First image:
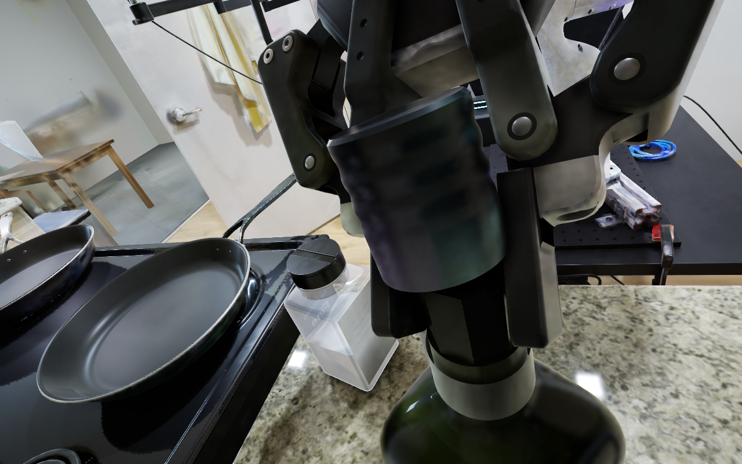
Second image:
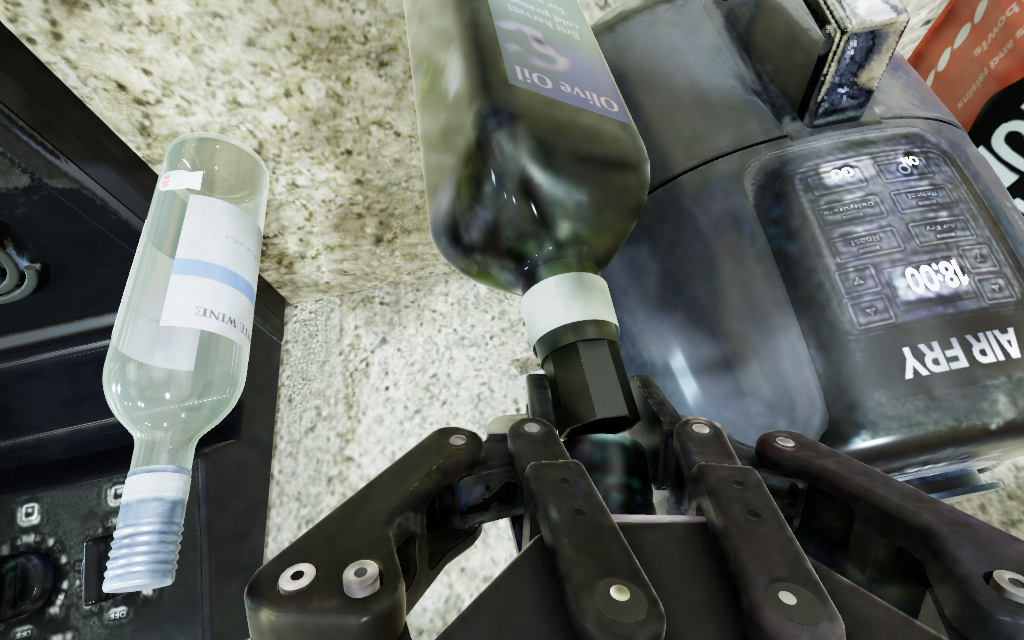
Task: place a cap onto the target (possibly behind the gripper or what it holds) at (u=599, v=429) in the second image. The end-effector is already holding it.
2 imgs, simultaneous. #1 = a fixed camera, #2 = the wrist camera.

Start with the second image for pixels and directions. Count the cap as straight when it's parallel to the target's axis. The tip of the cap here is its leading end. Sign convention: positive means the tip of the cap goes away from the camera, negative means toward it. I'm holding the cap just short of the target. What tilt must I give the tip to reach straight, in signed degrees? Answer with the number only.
-12

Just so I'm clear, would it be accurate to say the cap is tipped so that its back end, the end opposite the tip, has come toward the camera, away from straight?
Yes

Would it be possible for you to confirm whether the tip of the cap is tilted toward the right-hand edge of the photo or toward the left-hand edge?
It is tilted toward the right-hand edge.

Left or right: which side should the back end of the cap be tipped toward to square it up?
Right

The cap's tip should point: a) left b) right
a

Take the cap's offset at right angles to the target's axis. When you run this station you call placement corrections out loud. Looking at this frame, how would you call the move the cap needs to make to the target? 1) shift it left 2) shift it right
2

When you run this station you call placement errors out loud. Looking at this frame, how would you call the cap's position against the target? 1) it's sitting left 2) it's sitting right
1

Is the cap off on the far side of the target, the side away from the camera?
Yes

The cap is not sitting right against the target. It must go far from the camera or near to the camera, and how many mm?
Near to the camera, by 4.4 mm.
